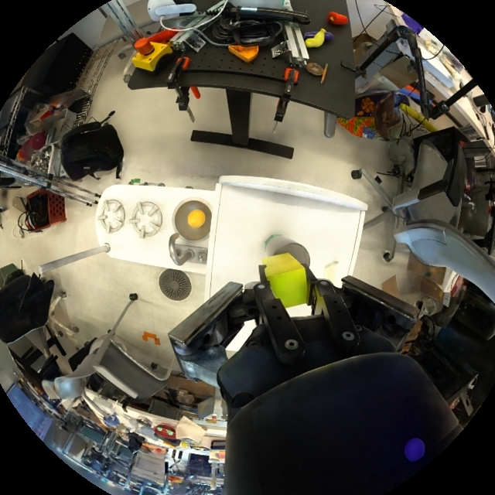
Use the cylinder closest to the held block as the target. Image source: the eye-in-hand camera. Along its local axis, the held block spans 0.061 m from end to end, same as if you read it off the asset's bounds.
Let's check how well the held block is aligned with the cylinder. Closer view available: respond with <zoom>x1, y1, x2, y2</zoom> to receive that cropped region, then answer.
<zoom>210, 220, 320, 330</zoom>
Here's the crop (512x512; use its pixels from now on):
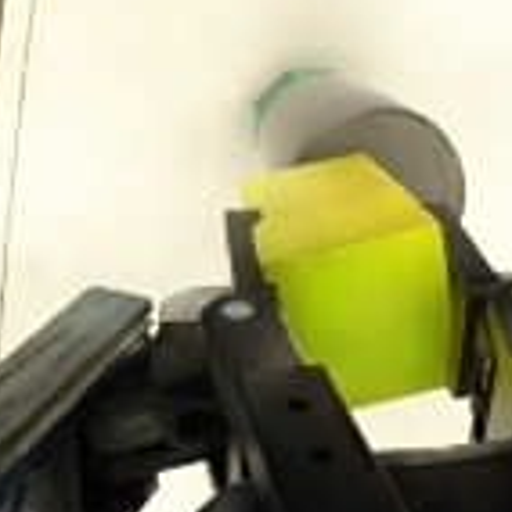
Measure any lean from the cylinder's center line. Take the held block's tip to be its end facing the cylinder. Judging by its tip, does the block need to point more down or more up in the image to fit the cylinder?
up
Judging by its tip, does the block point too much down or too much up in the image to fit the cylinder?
down
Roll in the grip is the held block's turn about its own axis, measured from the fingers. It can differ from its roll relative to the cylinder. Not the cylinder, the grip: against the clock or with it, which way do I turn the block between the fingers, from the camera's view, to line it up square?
with
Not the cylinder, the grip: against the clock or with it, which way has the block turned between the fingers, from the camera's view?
against
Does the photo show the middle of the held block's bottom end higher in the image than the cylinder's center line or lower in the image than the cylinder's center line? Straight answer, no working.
lower
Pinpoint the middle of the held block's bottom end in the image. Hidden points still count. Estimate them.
(312, 228)
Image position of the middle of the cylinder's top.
(379, 202)
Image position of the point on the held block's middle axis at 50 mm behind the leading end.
(354, 305)
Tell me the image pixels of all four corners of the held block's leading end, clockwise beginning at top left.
(235, 179), (364, 151), (385, 274), (261, 302)
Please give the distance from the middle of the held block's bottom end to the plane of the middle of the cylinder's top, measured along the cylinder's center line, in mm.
4 mm
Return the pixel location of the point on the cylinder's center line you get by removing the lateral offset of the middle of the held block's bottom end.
(383, 206)
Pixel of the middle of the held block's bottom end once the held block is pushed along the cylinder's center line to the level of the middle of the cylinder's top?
(310, 223)
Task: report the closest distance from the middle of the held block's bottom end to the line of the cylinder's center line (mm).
17 mm
